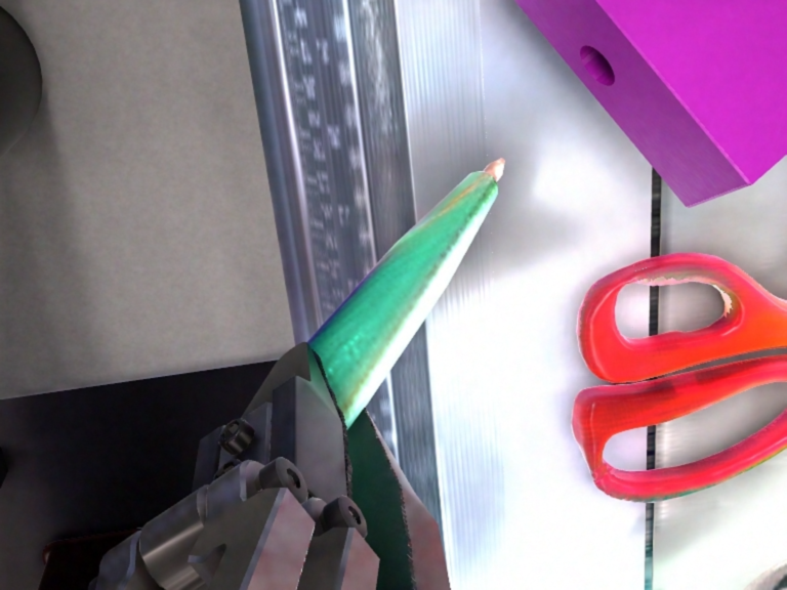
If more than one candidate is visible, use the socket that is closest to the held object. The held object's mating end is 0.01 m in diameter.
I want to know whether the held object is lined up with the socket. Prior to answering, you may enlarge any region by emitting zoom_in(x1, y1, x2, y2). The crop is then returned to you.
zoom_in(330, 0, 730, 400)
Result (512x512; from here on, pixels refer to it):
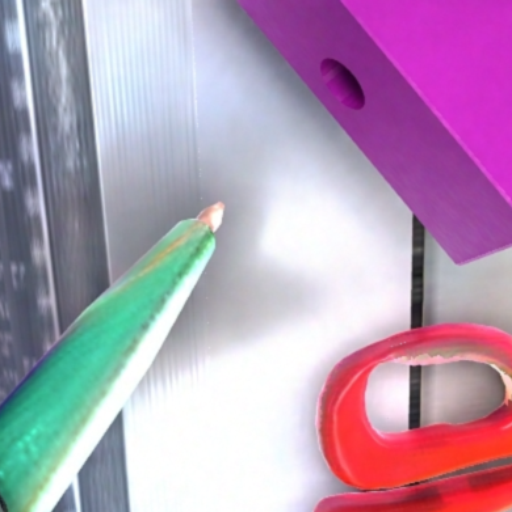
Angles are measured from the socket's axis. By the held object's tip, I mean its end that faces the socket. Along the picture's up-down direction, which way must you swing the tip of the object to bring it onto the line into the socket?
Downward
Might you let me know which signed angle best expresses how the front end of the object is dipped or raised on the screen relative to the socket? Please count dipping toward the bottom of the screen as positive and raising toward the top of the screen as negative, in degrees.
-10°
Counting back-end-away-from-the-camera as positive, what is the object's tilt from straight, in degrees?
-21 degrees
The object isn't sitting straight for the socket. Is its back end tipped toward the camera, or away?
Toward
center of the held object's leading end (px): [221, 204]
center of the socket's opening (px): [342, 84]
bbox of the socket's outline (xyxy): [320, 58, 364, 109]
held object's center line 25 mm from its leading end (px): [150, 295]
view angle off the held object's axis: 52°
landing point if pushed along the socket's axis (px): [353, 94]
